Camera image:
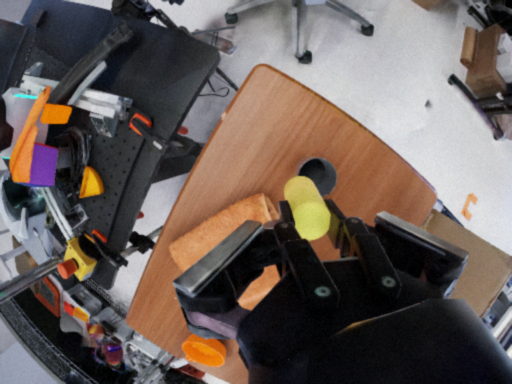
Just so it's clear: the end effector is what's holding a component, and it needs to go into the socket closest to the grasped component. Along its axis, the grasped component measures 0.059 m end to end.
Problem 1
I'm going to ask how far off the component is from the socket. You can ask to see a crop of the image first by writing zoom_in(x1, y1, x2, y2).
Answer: zoom_in(230, 100, 380, 250)
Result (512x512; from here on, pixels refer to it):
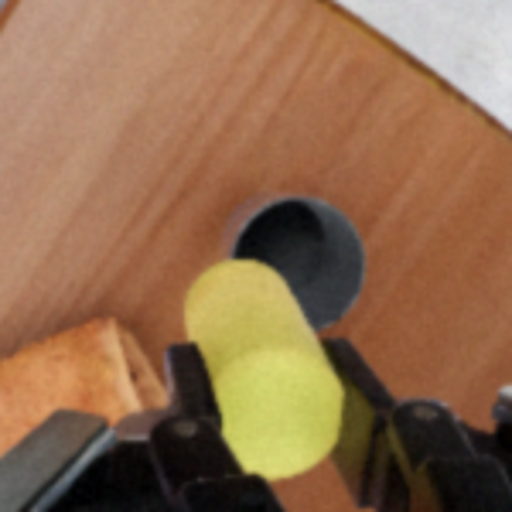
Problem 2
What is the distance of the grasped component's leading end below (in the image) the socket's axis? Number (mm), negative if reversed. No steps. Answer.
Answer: +8.1
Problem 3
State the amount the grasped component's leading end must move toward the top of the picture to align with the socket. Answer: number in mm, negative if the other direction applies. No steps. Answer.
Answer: +8.1
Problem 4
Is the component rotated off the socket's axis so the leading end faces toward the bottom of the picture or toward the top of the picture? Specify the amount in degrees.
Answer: Up, 10.4°
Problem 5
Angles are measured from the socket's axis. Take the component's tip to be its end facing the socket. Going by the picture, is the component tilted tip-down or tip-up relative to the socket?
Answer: tip-up
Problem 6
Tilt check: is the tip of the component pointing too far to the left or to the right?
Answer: left
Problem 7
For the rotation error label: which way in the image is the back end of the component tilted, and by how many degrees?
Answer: Right, 3.7°
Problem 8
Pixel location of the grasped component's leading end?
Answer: (238, 311)
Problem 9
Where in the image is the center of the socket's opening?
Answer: (298, 266)
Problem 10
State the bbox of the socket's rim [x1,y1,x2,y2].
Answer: [233, 200, 361, 331]
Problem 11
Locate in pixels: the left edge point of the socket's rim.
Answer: (232, 264)
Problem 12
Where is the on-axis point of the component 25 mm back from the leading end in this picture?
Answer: (251, 348)
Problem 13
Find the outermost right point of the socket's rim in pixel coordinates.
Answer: (362, 268)
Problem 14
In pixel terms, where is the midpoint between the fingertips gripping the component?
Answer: (257, 380)
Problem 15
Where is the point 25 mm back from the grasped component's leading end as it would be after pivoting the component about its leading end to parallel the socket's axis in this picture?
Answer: (246, 330)
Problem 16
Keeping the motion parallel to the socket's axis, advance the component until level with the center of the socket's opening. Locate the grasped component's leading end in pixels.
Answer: (230, 290)
